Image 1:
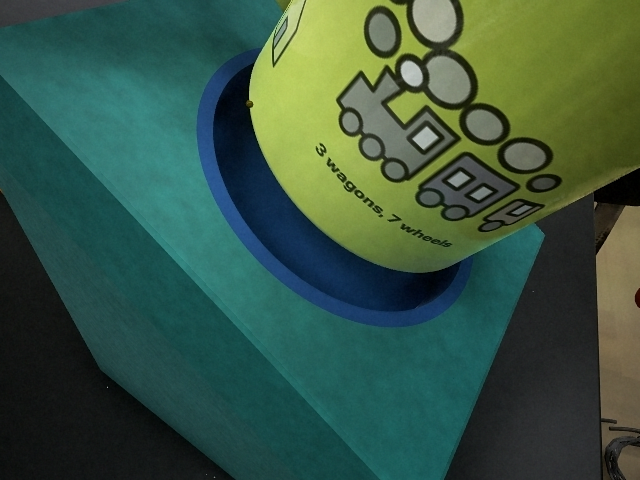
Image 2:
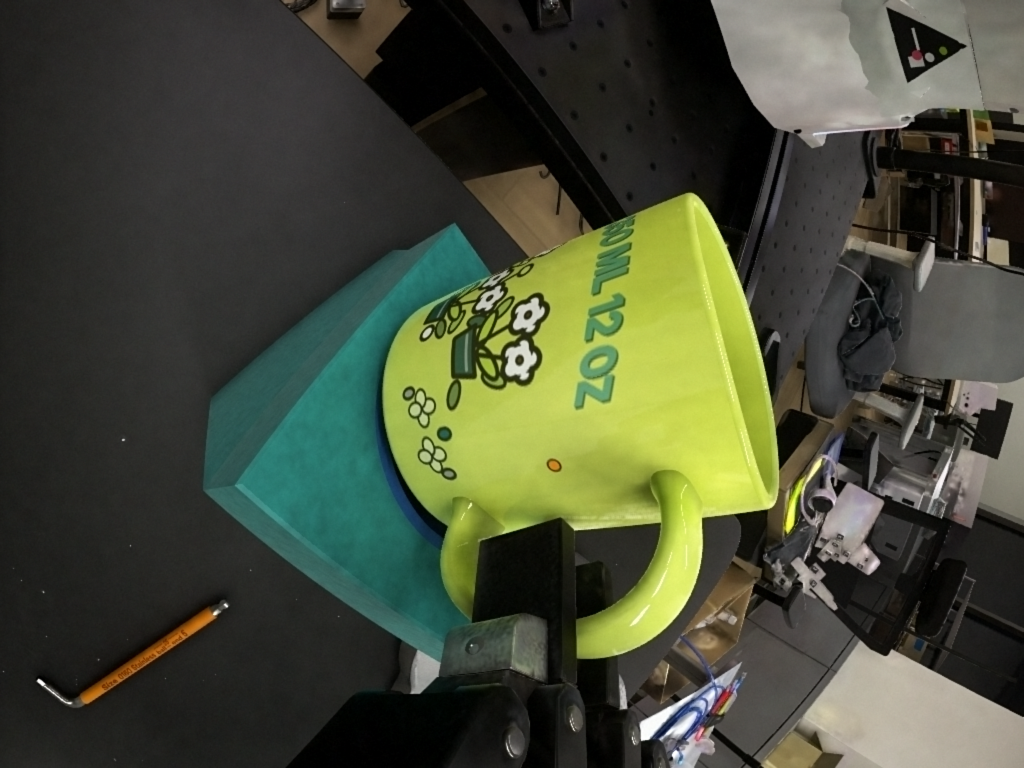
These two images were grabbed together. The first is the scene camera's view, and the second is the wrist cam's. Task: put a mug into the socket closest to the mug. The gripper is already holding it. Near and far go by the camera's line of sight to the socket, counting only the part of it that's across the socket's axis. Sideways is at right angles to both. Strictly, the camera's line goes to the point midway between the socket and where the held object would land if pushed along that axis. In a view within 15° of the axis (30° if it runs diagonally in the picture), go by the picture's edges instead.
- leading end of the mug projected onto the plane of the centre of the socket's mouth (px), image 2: (462, 418)
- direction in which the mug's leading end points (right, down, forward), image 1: [-0.52, 0.42, 0.74]
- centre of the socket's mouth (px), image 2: (479, 432)
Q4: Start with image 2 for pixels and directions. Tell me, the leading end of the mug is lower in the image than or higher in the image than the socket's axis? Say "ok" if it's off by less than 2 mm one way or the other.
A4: higher
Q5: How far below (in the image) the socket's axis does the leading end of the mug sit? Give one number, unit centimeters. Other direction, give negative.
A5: -0.65
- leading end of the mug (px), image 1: (374, 145)
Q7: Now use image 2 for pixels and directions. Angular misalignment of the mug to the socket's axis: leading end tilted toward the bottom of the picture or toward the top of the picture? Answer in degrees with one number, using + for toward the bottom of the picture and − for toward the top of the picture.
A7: 0
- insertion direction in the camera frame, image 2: [-0.78, 0.22, 0.58]
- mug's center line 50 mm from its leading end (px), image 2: (598, 384)
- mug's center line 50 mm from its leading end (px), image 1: (509, 19)
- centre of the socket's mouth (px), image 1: (354, 171)
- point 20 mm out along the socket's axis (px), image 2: (522, 423)
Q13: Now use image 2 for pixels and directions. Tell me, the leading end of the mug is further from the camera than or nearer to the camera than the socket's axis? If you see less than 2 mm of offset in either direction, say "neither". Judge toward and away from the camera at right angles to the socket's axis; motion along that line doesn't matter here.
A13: nearer
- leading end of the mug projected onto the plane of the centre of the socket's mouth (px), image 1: (365, 154)
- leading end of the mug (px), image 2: (472, 415)
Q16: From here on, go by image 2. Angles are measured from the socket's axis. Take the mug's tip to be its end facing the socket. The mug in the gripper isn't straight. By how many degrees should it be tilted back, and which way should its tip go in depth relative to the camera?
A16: 2°, tip away from the camera
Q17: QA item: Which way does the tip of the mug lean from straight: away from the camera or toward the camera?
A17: The tip leans 2° toward the camera.
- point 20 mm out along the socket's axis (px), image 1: (397, 129)
